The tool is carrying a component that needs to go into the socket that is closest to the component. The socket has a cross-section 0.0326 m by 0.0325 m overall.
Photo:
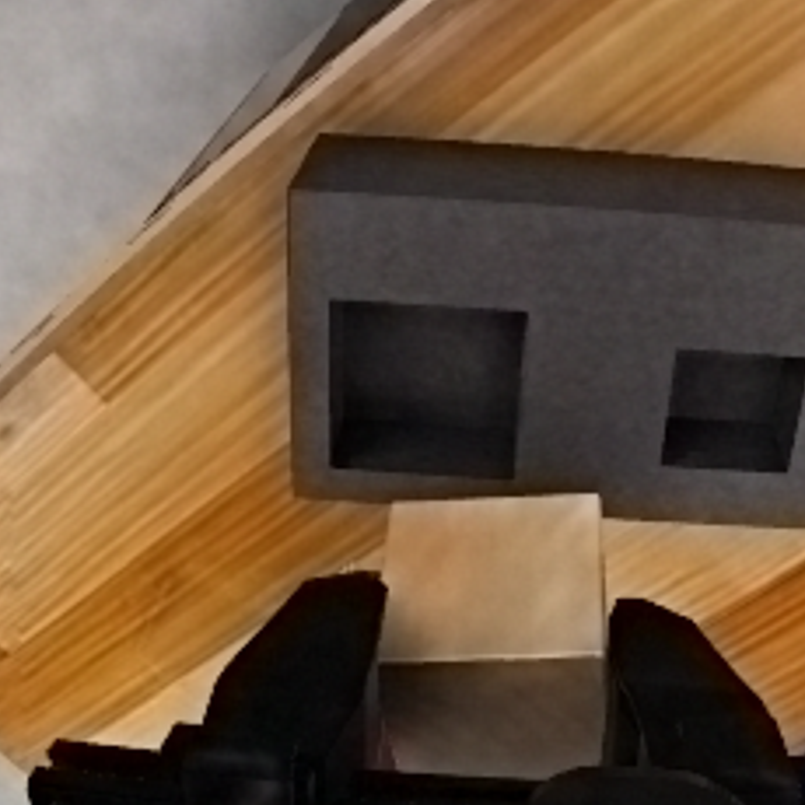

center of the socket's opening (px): x=424, y=392
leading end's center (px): x=504, y=568
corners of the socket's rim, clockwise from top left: x=329, y=298, x=528, y=311, x=514, y=480, x=329, y=468
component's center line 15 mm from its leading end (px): x=500, y=645
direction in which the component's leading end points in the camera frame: [0.03, -0.62, 0.79]
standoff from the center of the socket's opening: 35.1 mm
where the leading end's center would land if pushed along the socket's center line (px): x=509, y=445
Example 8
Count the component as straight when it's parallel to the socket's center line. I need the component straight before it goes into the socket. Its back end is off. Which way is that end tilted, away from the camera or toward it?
Away from the camera.
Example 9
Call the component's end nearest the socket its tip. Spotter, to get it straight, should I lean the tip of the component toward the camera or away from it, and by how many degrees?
Away from the camera, 10°
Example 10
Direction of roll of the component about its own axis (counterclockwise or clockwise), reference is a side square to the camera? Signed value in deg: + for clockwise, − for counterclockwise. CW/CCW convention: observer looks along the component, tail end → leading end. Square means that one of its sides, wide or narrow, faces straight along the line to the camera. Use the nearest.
-8
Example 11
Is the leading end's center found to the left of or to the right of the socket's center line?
right
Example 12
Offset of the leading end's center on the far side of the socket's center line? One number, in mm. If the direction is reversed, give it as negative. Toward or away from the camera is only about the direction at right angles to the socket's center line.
8.7
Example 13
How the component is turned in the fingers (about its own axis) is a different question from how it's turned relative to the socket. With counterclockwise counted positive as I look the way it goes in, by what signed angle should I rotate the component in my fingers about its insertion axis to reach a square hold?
-8°
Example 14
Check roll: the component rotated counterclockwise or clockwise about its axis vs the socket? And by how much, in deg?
9° counterclockwise
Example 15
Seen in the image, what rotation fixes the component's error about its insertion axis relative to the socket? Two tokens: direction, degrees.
clockwise 9
